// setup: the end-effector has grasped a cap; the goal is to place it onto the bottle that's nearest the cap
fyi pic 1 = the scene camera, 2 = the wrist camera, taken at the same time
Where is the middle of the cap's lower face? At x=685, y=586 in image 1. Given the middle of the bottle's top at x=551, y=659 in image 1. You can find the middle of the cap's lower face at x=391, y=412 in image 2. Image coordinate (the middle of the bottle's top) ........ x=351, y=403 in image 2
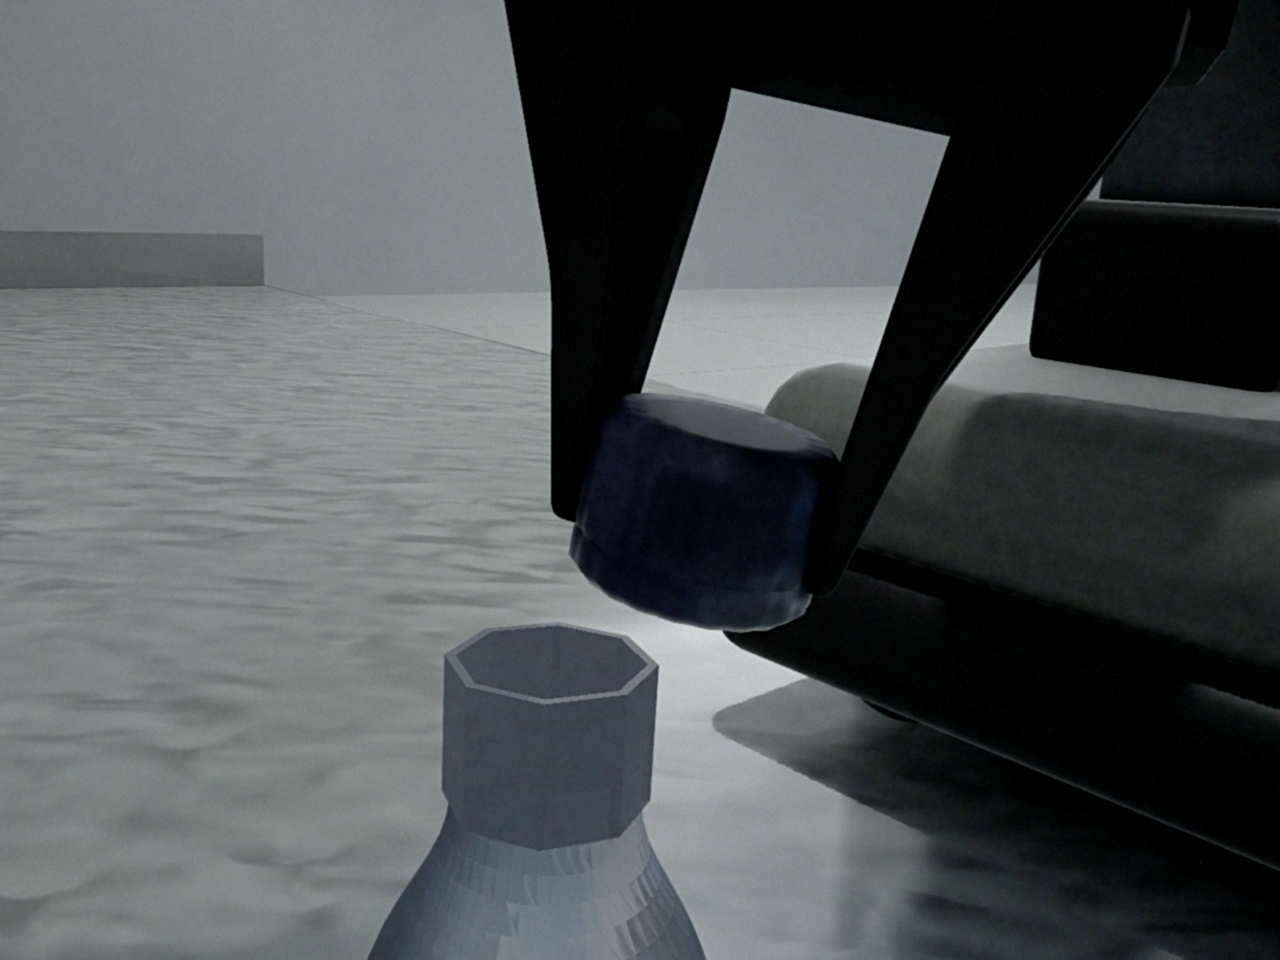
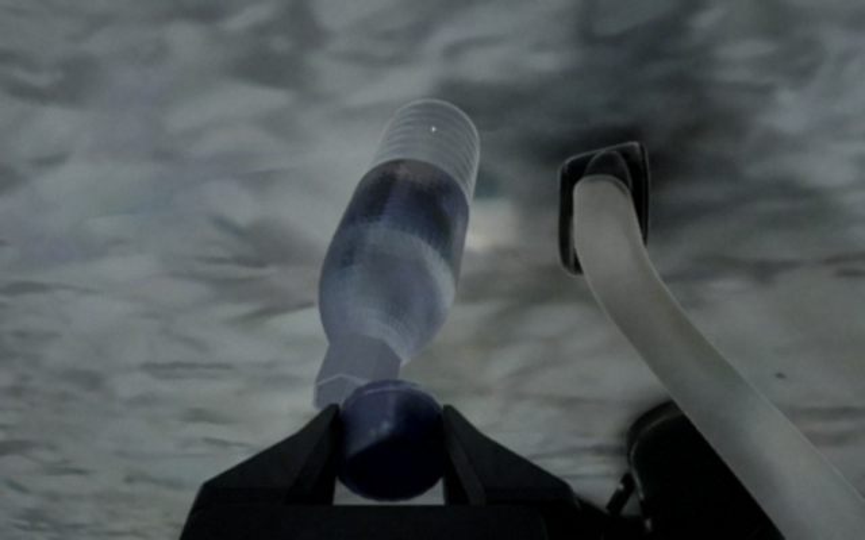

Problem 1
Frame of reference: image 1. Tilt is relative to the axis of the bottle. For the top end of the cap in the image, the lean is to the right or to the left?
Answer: right
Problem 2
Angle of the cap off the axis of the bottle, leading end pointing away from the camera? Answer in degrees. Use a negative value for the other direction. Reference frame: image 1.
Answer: 1
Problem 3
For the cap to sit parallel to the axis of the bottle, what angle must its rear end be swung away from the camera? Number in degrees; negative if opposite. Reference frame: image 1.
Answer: 1
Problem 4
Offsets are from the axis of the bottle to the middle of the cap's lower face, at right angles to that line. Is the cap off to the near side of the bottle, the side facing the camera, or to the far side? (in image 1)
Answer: far
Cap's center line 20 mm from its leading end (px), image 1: x=718, y=451
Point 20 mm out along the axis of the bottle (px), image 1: x=557, y=520
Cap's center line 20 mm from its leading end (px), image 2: x=389, y=461
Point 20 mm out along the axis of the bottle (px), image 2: x=337, y=449
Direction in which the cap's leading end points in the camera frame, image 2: [-0.03, -0.58, 0.81]
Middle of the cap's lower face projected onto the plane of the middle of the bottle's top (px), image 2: x=396, y=390
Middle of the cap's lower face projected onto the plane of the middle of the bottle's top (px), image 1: x=681, y=651
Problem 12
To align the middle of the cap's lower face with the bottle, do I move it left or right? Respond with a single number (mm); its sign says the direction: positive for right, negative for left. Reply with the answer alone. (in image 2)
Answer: -14
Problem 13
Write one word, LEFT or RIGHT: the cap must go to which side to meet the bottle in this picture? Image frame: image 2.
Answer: LEFT
